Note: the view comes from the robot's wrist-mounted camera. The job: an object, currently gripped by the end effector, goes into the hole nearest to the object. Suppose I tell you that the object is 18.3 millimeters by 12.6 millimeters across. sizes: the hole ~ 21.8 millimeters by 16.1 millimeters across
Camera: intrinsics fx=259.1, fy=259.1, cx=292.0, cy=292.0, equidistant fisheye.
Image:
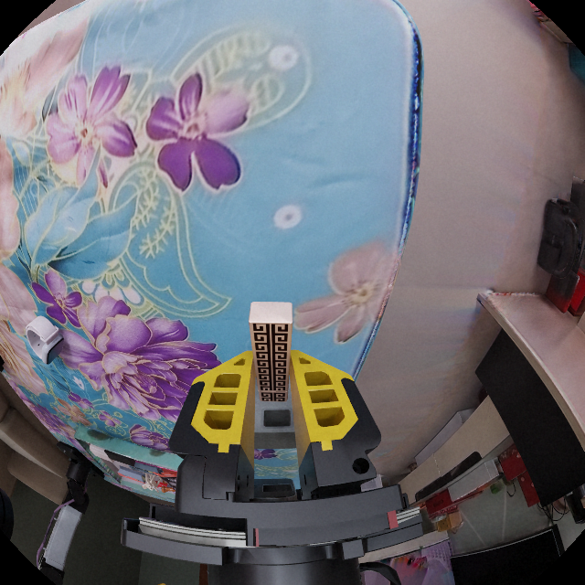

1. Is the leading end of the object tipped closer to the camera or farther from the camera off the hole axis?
Farther

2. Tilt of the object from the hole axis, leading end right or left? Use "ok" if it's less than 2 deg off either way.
ok

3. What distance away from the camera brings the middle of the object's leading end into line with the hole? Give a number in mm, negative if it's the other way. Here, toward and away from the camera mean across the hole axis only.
7

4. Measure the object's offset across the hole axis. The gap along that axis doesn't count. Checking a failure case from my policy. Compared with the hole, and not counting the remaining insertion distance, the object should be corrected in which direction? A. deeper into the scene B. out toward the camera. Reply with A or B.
A

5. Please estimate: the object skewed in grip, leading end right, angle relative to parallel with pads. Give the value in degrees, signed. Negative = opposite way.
0.3

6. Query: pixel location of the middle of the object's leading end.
(273, 394)

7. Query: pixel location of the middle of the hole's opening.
(277, 418)

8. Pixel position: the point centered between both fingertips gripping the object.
(272, 355)

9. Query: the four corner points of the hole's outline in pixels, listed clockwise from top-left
(263, 410), (290, 409), (291, 426), (263, 426)

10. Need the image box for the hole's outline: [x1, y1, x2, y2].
[263, 409, 291, 426]

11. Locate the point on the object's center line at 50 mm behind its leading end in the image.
(271, 352)

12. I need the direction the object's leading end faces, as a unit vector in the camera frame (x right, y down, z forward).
[-0.04, 0.74, 0.67]

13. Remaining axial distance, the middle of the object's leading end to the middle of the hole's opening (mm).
45 mm

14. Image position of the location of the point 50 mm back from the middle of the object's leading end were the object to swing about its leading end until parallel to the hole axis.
(270, 339)

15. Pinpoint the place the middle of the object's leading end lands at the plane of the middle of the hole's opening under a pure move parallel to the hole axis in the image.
(275, 425)

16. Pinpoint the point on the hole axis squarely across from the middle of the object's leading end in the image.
(275, 385)

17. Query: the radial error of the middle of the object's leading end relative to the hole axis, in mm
8 mm

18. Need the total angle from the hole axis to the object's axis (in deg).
9.8 deg
